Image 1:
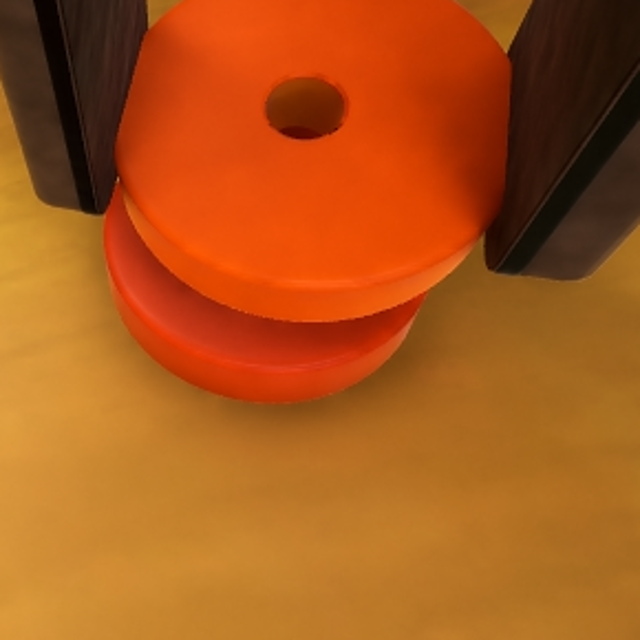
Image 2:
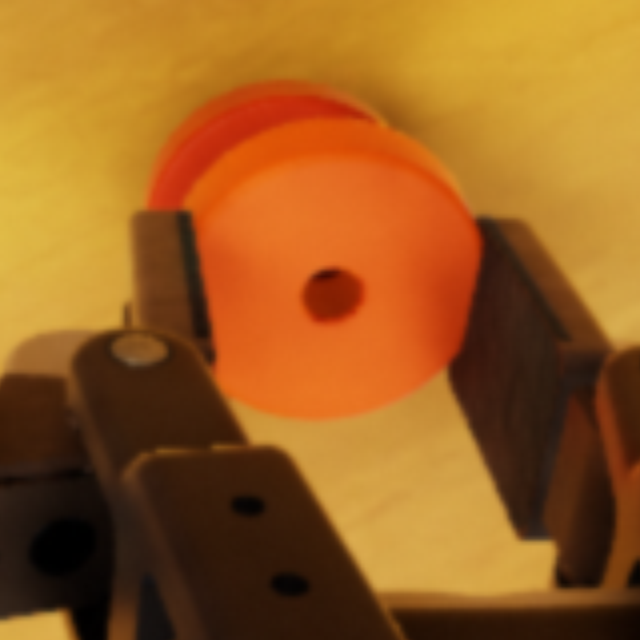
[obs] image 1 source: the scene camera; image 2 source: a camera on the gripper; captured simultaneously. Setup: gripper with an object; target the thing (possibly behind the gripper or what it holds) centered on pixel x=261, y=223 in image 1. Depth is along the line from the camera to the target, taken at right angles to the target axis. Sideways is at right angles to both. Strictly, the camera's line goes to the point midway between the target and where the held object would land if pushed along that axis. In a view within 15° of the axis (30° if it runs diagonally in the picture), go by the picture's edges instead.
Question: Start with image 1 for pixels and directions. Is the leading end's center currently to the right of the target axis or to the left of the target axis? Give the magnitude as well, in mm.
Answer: right, 2 mm
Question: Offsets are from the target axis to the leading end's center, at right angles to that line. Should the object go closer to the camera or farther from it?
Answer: Closer
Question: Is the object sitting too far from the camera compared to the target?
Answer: Yes
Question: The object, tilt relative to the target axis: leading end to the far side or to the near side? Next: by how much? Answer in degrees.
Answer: far side, 9 degrees
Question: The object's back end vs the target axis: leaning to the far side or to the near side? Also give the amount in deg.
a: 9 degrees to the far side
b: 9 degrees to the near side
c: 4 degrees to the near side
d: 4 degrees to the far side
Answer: b
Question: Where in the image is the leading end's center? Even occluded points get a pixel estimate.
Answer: (295, 157)
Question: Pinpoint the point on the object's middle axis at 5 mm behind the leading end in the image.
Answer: (299, 131)
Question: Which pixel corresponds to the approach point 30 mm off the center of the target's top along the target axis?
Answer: (288, 22)
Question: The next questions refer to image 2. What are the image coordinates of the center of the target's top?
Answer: (289, 236)
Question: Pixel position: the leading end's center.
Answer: (321, 253)
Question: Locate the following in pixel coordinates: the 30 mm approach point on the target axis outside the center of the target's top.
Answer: (323, 332)
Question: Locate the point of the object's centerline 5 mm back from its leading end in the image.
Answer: (326, 274)
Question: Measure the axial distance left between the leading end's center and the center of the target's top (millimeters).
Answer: 10 mm
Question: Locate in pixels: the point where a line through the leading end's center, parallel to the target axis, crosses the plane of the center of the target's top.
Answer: (309, 223)
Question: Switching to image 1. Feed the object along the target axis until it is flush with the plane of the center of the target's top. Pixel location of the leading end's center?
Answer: (285, 214)
